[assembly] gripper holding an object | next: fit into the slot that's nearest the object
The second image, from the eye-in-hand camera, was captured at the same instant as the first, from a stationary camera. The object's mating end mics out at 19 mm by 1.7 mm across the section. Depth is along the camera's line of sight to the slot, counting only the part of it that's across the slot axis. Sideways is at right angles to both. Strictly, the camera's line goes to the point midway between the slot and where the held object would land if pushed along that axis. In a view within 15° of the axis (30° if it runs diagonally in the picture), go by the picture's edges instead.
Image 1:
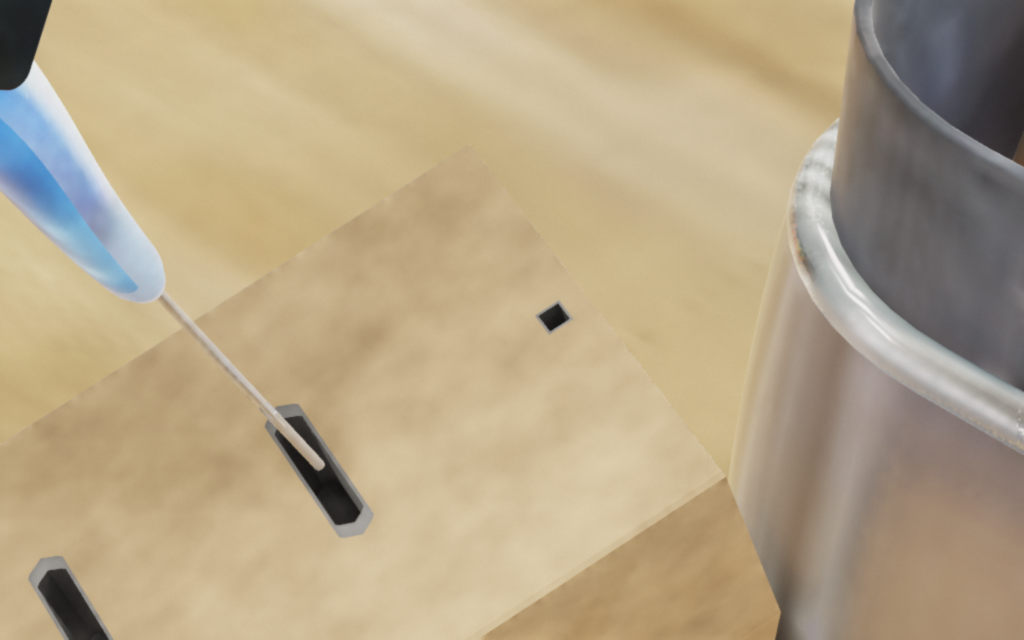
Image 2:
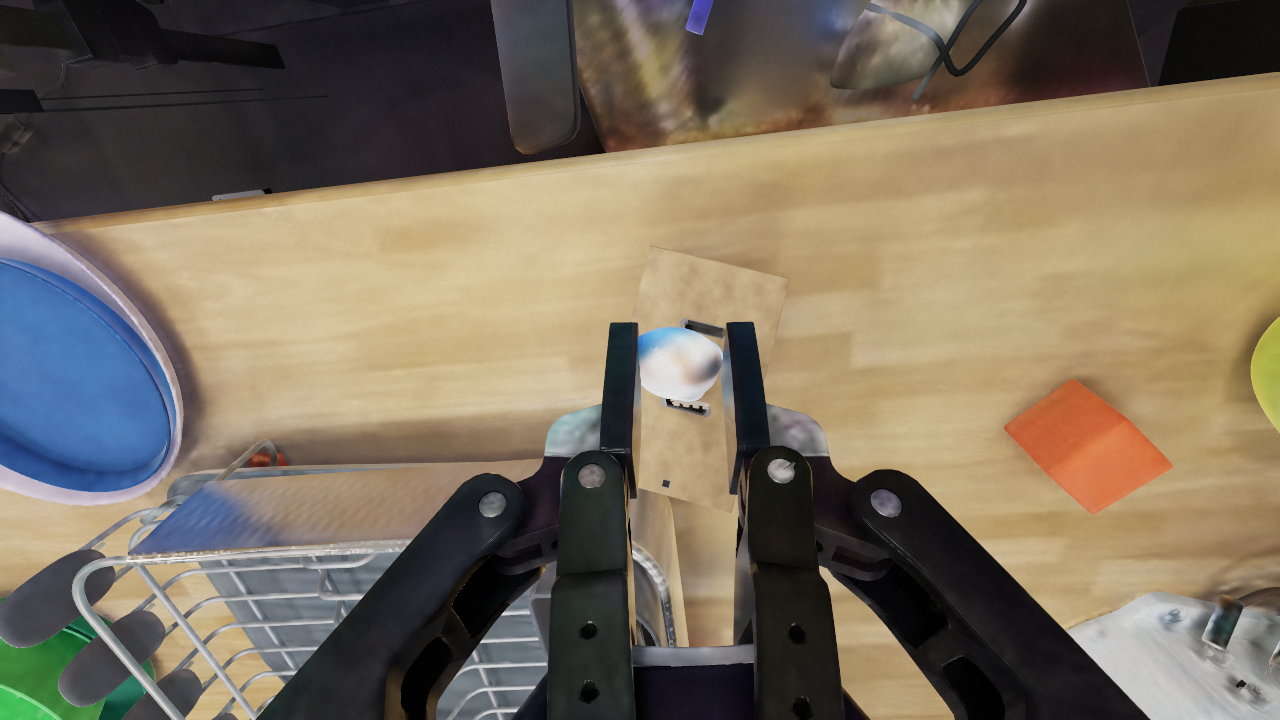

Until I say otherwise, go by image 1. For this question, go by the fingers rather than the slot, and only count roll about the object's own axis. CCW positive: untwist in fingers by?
+8°
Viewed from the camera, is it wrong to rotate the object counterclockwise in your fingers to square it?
No
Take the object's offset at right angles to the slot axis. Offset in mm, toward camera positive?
-2.4 mm
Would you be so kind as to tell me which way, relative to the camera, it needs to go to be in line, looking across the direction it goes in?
Toward the camera
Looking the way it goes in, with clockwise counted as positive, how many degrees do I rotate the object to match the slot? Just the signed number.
+8
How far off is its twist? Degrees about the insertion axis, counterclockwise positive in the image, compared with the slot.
+8
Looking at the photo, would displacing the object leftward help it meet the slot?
No
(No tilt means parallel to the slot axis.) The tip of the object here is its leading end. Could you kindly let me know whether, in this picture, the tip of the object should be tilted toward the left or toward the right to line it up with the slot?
The tip should be tilted toward the left.
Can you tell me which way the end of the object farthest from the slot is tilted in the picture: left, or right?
Left
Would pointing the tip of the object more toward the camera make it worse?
No
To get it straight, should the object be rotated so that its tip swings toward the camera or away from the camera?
Toward the camera
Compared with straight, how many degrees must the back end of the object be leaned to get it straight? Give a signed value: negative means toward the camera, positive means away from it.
+5°
